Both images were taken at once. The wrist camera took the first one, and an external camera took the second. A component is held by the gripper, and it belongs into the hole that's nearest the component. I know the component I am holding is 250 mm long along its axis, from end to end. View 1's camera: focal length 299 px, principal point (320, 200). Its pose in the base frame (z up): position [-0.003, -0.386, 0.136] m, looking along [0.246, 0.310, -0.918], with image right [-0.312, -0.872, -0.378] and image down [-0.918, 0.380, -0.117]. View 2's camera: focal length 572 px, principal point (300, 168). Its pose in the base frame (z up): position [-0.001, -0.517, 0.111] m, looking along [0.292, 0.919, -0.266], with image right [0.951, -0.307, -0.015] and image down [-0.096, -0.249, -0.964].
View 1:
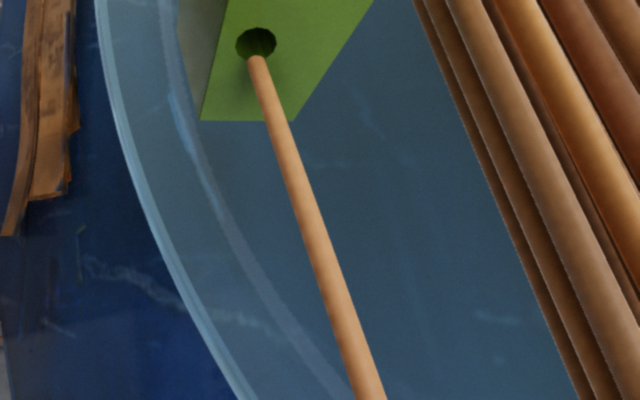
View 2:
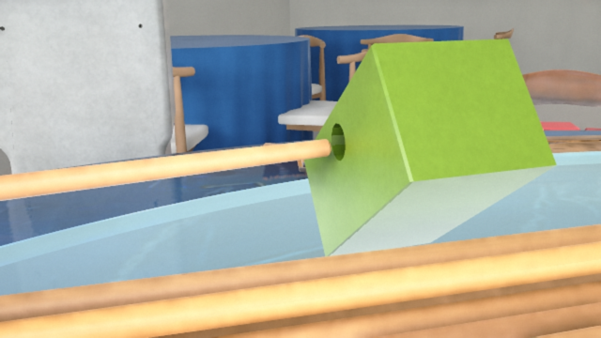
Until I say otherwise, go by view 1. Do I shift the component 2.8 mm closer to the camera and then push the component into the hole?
Yes. It's already straight, so go ahead.
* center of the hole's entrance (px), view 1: (256, 45)
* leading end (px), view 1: (254, 60)
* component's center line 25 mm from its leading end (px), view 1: (282, 139)
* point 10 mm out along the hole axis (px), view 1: (266, 75)
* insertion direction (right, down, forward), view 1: [-0.31, -0.92, 0.25]
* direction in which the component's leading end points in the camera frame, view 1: [-0.33, -0.92, 0.22]
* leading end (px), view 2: (329, 147)
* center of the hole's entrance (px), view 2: (338, 142)
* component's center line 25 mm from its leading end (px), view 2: (248, 157)
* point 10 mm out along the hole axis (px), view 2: (306, 144)
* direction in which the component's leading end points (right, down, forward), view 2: [0.95, -0.13, 0.29]
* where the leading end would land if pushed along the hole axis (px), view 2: (335, 146)
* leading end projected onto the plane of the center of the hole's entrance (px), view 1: (253, 54)
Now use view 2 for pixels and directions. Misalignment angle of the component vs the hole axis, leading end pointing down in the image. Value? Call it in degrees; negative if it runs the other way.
-2
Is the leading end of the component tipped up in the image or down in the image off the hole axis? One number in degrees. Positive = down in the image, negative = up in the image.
-2
